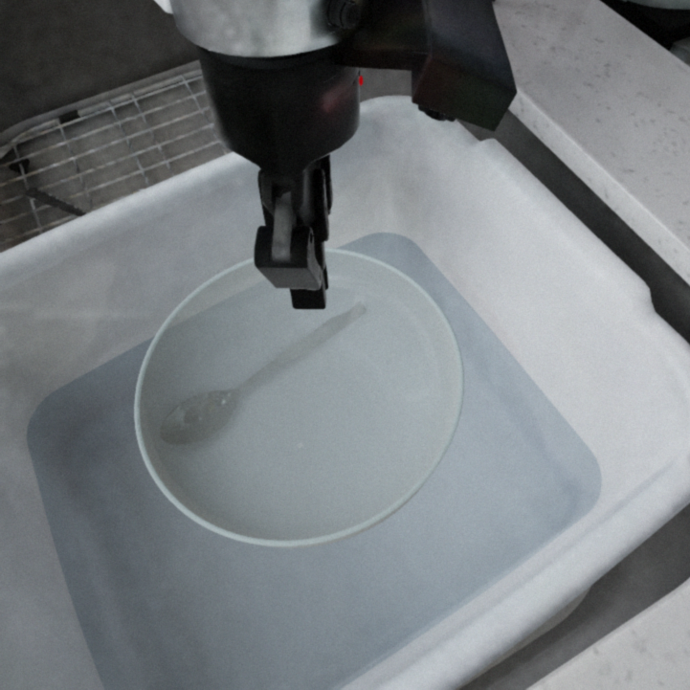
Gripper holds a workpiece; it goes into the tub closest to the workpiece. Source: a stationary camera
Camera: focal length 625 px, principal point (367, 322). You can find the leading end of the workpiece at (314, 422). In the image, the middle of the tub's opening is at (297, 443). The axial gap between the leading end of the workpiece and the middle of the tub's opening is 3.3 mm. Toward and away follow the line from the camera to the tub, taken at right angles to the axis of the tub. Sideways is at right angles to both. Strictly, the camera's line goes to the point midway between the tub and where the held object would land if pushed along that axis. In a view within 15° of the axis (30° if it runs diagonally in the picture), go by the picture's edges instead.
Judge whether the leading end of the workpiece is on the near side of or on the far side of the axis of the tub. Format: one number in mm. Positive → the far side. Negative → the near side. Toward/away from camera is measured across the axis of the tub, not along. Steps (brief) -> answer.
Bottom at (314, 422), tub at (297, 443)
Gap along the axis ≈ 3.3 mm
Pushed straight in, it lands at (315, 424)
Its miss has a component of 11.3 px to the far side
Scale that way ≈ 1.42 px/mm
Offset = 11.3 / 1.42 = 8.0 mm
So: 8.0

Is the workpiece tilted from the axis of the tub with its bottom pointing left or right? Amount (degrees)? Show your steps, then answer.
Bottom at (314, 422)
50 mm back along its center line: (302, 388)
If it were straight, that would be at (304, 388)
The difference has a component of 1.9 px left
At about 1.74 px/mm, that's 1.9 / 1.74 = 1.1 mm
Its top leans asin(1.1 / 50) = 1° that way, so its bottom points right
So: Right, 1°

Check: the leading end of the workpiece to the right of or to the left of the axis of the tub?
Right
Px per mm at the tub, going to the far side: 1.4
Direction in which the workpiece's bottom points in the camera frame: [0.07, 0.53, 0.84]
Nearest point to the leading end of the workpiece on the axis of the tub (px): (297, 441)
